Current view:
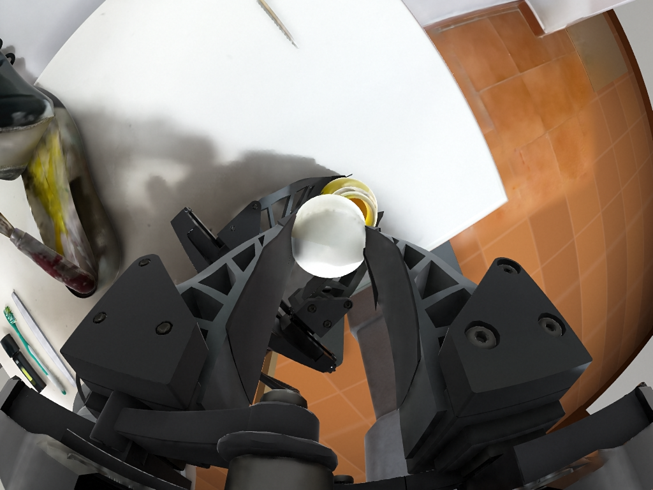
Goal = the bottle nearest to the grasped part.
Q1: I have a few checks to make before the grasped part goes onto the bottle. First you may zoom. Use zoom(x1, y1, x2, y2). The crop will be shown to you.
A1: zoom(230, 120, 430, 320)
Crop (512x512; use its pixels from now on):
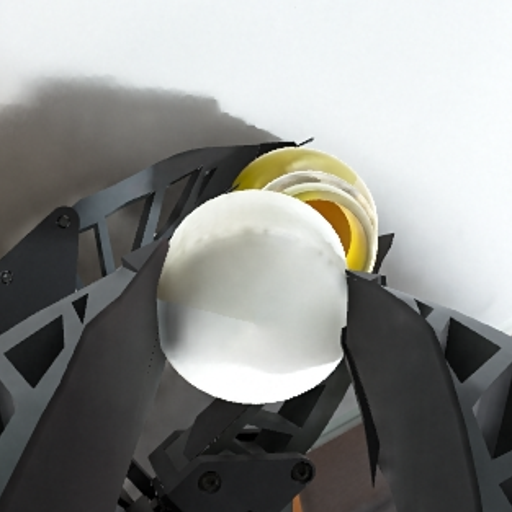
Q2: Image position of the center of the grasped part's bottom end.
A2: x=255, y=276
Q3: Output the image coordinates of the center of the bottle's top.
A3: x=314, y=247
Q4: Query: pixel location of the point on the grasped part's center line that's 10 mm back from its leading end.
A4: x=254, y=303
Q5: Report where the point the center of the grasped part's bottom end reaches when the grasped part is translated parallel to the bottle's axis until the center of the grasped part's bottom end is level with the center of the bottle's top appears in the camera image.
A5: x=248, y=247
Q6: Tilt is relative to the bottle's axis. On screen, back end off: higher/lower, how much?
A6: Lower, 13.9°
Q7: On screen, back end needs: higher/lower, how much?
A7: Higher, 13.9°
